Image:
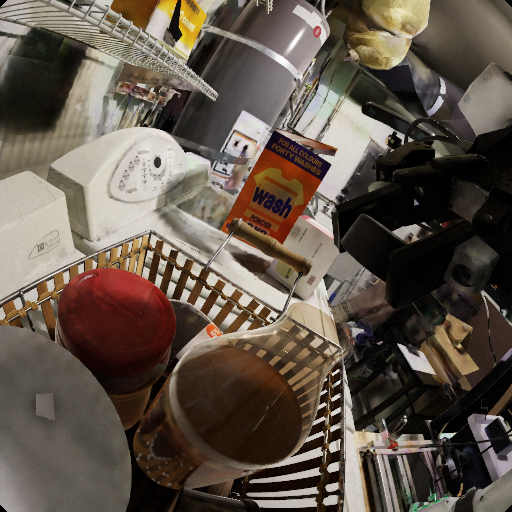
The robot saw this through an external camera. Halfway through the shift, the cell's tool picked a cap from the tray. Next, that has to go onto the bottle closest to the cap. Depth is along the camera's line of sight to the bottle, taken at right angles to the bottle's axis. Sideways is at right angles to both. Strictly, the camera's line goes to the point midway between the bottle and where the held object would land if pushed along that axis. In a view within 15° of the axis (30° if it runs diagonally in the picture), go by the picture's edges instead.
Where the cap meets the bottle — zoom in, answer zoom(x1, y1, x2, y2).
zoom(240, 190, 440, 390)
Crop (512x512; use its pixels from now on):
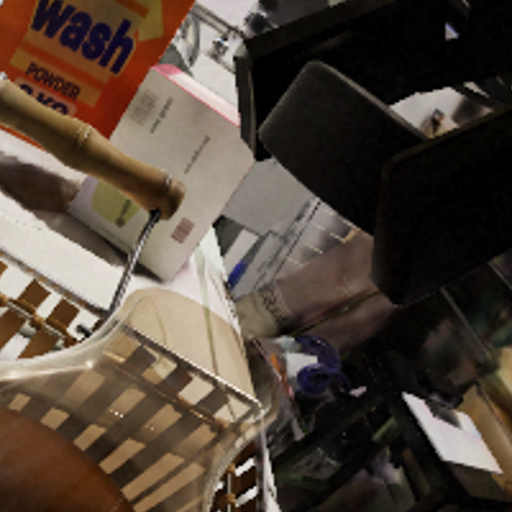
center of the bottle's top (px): (204, 355)
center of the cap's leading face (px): (337, 188)
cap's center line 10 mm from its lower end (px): (376, 134)
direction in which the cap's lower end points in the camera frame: [-0.45, 0.79, 0.40]
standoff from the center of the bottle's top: 2.5 cm
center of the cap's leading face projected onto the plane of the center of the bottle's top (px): (241, 309)
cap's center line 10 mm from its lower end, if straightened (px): (377, 135)
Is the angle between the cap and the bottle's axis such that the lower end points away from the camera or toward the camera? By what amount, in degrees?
away, 1°
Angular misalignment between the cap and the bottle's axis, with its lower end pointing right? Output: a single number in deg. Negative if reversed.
1
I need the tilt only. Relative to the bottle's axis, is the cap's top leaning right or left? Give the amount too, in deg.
left, 1°
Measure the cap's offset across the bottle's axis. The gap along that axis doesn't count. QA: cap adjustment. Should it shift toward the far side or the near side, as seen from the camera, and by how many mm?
Near side, 20 mm
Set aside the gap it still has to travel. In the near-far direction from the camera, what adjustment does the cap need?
Move it nearer the camera.
